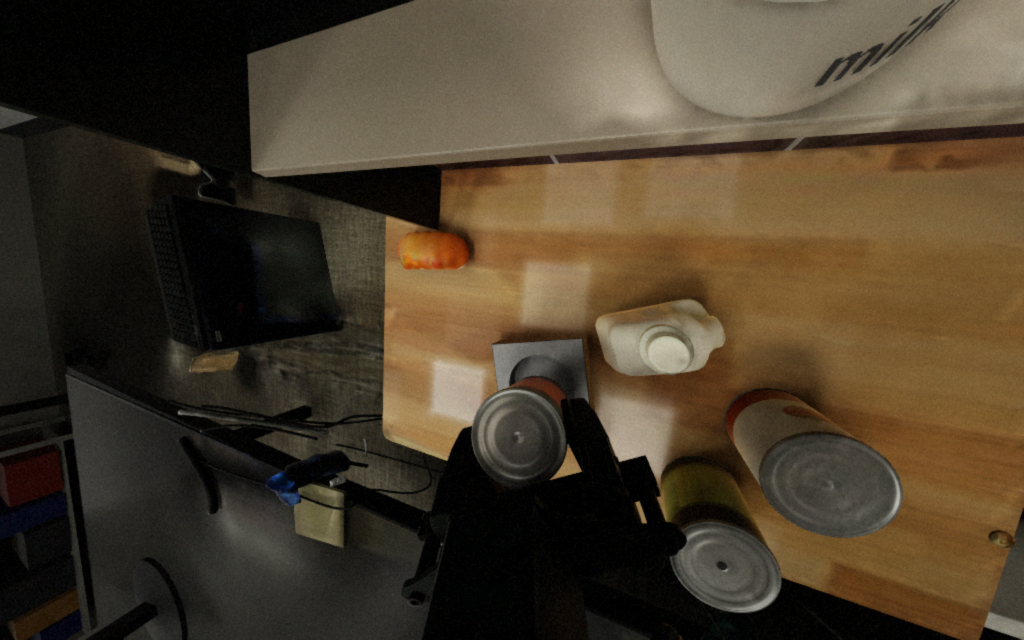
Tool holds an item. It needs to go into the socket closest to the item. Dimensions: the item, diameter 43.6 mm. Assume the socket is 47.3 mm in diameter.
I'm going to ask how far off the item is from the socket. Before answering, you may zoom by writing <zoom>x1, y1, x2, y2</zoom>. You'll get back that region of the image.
<zoom>390, 300, 620, 530</zoom>
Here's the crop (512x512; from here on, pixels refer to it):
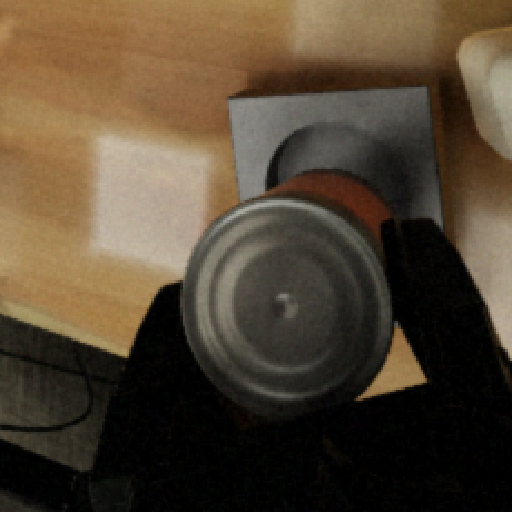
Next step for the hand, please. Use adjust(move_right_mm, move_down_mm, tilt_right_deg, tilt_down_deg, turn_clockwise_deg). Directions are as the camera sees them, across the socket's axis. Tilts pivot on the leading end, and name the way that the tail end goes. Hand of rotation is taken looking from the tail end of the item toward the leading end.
adjust(-4.2, -7.6, -9, 11, 0)
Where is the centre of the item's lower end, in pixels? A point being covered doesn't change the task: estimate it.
(328, 245)
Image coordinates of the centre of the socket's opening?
(335, 196)
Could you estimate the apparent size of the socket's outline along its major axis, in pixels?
155 px
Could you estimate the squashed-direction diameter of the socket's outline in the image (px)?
137 px
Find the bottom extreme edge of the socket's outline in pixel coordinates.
(334, 268)
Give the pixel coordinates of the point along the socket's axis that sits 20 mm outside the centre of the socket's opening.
(314, 217)
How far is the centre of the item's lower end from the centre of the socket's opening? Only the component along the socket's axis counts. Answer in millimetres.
19.9 mm
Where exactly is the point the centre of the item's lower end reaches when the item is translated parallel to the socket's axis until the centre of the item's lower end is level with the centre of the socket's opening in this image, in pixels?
(347, 221)
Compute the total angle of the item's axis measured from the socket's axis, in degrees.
14°
